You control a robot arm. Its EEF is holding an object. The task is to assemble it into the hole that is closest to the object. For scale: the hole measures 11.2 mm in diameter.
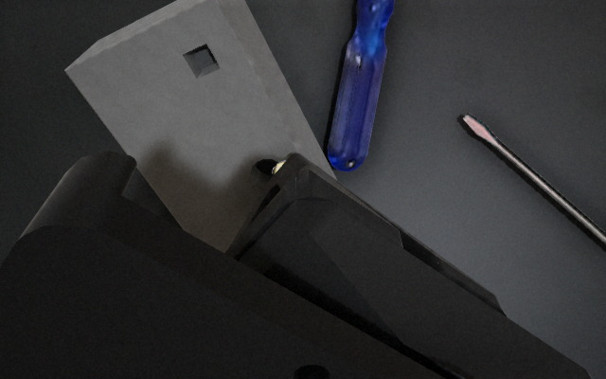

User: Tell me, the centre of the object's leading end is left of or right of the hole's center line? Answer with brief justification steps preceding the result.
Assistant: Leading end at (288, 171), hole at (268, 174)
Gap along the axis ≈ 0.6 mm
Pushed straight in, it lands at (288, 170)
Its miss has a component of 19.0 px right
Scale that way ≈ 3.2 px/mm
Offset = 19.0 / 3.2 = 5.9 mm
So: Right
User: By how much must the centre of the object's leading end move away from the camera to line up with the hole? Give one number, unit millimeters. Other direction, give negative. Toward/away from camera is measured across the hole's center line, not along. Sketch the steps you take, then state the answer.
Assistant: Leading end at (288, 171), hole at (268, 174)
Gap along the axis ≈ 0.6 mm
Pushed straight in, it lands at (288, 170)
Its miss has a component of 7.3 px toward the camera
Scale that way ≈ 2.68 px/mm
Offset = 7.3 / 2.68 = 2.7 mm
So: 2.7
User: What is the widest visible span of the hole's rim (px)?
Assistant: 35 px
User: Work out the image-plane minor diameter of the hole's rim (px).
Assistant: 29 px
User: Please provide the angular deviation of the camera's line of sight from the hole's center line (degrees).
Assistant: 34°
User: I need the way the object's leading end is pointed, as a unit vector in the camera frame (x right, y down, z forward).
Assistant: [0.00, -0.61, 0.80]
